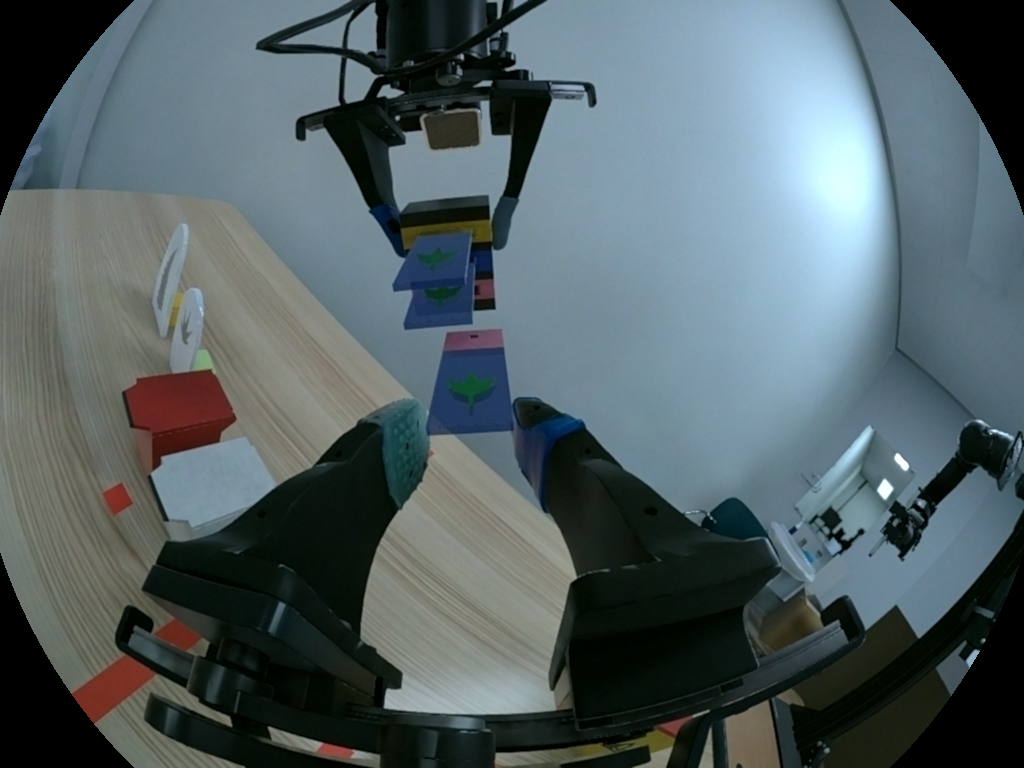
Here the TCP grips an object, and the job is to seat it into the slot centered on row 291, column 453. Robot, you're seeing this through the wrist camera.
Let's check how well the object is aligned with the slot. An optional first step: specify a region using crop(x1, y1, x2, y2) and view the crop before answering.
crop(330, 190, 660, 520)
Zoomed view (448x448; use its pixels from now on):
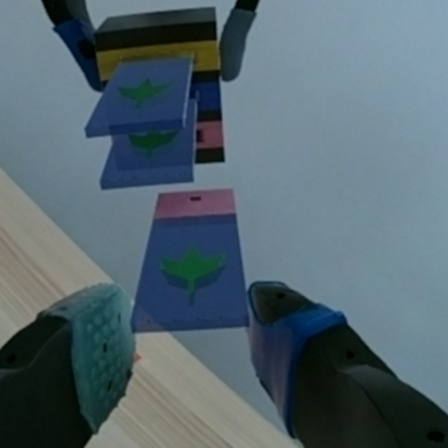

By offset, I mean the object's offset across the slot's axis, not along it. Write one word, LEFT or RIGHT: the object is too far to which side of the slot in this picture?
RIGHT

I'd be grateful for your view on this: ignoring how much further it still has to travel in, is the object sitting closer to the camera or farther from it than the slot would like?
farther

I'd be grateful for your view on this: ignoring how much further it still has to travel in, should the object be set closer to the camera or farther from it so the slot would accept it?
closer

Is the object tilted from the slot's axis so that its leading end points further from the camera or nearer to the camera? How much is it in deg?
further, 11°

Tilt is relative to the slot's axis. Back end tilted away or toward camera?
toward

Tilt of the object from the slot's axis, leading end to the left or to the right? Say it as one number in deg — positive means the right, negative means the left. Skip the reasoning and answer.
+1
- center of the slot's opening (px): (167, 137)
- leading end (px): (196, 194)
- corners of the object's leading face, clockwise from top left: (158, 192), (233, 187), (233, 196), (159, 201)
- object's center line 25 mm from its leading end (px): (194, 224)
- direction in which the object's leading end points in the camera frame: [-0.07, -0.49, 0.87]
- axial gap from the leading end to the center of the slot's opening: 29.6 mm
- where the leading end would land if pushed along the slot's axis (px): (198, 154)
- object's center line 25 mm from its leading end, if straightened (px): (194, 238)
